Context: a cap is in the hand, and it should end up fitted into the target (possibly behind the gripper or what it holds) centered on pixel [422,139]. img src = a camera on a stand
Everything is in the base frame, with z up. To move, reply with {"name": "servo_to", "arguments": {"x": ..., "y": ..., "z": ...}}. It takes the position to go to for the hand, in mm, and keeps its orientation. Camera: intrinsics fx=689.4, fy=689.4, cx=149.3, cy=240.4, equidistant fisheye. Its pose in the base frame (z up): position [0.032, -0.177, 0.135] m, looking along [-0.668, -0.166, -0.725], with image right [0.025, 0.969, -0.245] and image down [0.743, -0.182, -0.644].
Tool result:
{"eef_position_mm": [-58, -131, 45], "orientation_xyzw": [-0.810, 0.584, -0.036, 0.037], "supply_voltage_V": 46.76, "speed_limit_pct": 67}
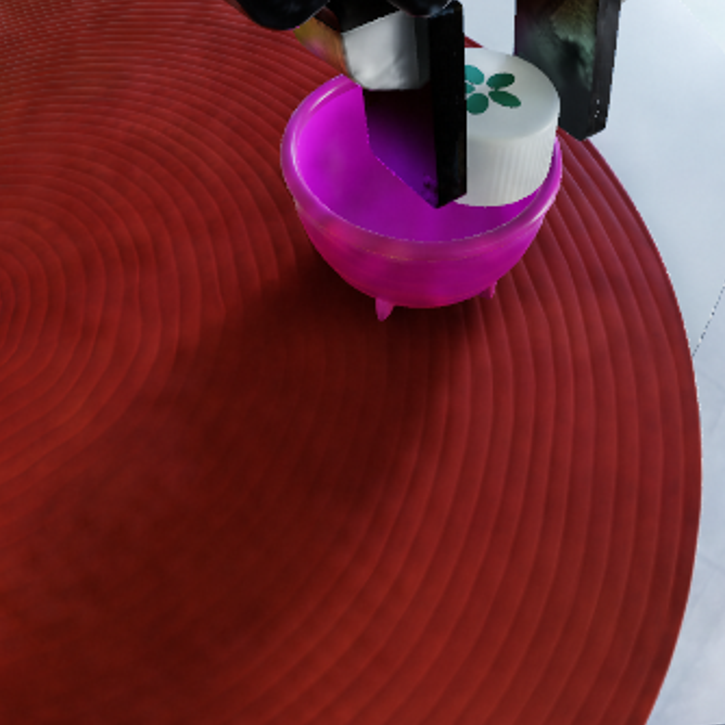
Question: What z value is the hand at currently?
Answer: 45 mm

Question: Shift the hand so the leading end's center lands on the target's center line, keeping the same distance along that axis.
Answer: {"name": "servo_to", "arguments": {"x": -67, "y": -140, "z": 45}}

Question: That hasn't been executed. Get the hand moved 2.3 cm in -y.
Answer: {"name": "servo_to", "arguments": {"x": -58, "y": -154, "z": 45}}
